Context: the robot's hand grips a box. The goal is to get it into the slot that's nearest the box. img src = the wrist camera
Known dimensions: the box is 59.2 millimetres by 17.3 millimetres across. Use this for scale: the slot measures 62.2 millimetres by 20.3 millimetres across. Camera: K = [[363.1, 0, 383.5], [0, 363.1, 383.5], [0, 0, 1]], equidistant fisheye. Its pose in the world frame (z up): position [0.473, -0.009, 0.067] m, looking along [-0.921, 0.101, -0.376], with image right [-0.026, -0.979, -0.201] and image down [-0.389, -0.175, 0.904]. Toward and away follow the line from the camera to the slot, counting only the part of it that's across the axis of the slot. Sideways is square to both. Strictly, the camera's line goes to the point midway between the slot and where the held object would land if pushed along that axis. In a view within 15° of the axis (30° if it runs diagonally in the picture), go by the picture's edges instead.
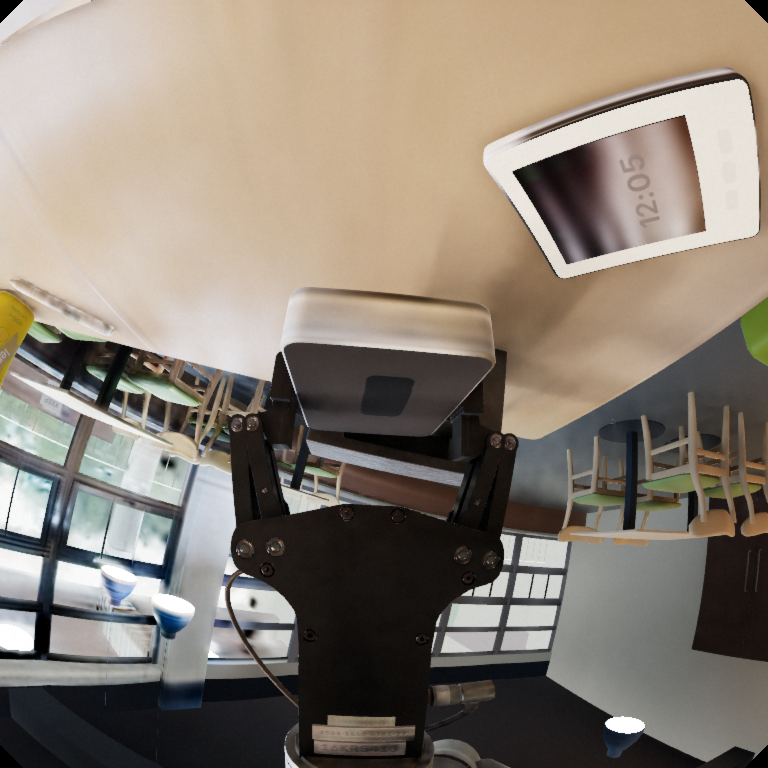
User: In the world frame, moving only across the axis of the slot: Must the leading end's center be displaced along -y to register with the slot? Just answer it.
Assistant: Yes

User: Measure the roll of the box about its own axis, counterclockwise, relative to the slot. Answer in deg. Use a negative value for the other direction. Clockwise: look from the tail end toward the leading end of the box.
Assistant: 9

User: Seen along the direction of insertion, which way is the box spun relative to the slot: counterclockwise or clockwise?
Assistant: It's spun counterclockwise.

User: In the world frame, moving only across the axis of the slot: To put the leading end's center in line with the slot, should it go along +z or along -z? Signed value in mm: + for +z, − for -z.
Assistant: 1.9

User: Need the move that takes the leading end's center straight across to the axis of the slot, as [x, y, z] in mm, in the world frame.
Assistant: [-3.1, -19.4, 1.9]

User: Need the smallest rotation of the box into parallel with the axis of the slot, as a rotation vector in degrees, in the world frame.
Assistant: [0, -1, -1]

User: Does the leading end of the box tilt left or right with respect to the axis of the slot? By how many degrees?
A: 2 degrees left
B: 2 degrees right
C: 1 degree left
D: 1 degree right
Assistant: B

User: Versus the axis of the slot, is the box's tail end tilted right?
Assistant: No

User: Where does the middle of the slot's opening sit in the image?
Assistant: (407, 431)

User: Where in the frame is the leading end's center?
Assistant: (370, 416)

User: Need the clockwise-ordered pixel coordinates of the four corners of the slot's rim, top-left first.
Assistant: (350, 397), (469, 425), (463, 463), (341, 436)

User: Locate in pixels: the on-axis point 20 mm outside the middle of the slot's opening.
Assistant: (416, 420)

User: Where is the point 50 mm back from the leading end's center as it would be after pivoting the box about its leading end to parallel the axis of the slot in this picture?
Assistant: (383, 378)

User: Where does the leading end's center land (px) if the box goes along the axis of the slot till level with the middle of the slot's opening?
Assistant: (369, 418)
